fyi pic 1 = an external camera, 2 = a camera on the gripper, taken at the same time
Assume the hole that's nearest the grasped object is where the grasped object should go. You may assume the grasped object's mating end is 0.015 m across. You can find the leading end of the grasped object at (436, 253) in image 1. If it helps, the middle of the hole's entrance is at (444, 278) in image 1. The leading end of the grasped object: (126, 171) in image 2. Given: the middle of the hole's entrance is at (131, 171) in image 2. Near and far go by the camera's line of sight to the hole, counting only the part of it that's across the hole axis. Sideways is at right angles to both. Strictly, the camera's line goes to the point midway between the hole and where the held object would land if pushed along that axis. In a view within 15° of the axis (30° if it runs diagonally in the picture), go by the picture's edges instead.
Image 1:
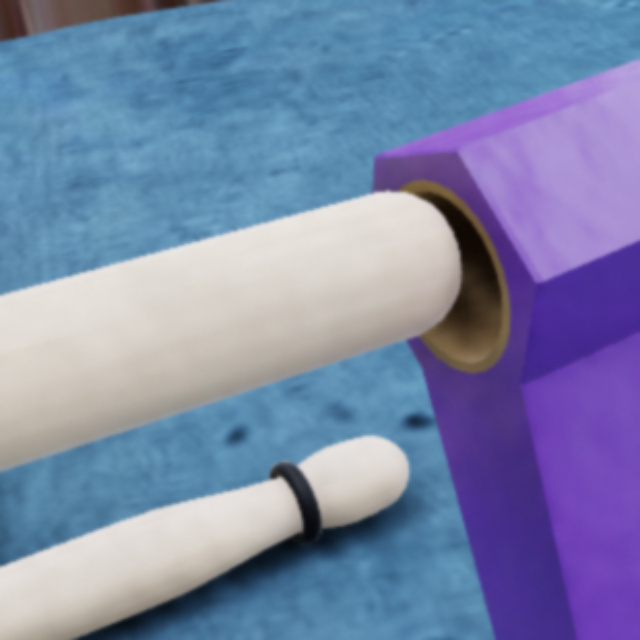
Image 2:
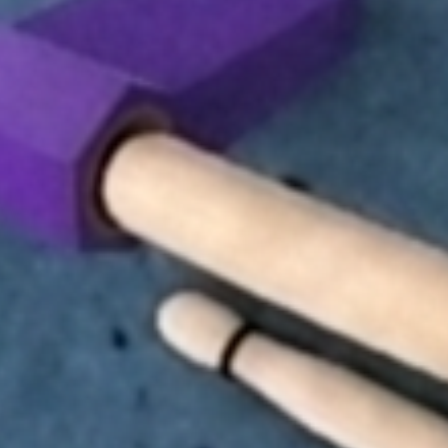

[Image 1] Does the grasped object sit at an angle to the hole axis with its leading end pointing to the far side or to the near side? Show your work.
If it were straight, the grasped object would be seen about 58° from end-on
It's seen about 56° from end-on
Its back end leans 58 - 56 = 2° to the near side, so its leading end points to the far side
=> Far side
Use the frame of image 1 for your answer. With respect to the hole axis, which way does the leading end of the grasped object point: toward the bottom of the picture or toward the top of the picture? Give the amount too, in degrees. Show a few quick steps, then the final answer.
Leading end at (436, 253)
30 mm back along its center line: (180, 329)
If it were straight, that would be at (183, 355)
The difference has a component of 25.2 px toward the top of the picture
At about 10.6 px/mm, that's 25.2 / 10.6 = 2.4 mm
Its back end leans asin(2.4 / 30) = 5° that way, so its leading end points toward the bottom of the picture
=> Down, 5°
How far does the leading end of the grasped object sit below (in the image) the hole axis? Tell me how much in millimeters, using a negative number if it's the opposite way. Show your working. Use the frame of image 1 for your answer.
Leading end at (436, 253), hole at (444, 278)
Gap along the axis ≈ 1.7 mm
Pushed straight in, it lands at (449, 247)
Its miss has a component of 26.2 px toward the top of the picture
Scale that way ≈ 9.58 px/mm
Offset = 26.2 / 9.58 = 2.7 mm
=> -2.7
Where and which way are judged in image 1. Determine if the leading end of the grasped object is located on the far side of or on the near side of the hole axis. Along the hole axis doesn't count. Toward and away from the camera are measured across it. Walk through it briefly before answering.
Image 1: leading end at (436, 253), hole at (444, 278)
Image 2: leading end at (126, 171), hole at (131, 171)
Let g be the gap along the axis, d the offset away from image 1's camera, and s the offset downward in image 1
s ≈ -2.7 mm
In image 1 it looks -0.2 mm out along the axis: 0.85 g + 0.53 d + 0.01 s = -0.2
In image 2 it looks 0.3 mm across the axis (down is positive): 0.6 d - 0.8 s = 0.3
Solving: g = 1.7 mm, d = -3.1 mm
=> Near side
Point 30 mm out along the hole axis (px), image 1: (199, 379)
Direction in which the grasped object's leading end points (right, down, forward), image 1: [0.87, -0.30, 0.40]
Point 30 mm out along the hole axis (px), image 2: (297, 240)
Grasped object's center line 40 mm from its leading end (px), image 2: (345, 273)
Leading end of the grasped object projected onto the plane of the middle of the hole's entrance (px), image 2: (117, 167)
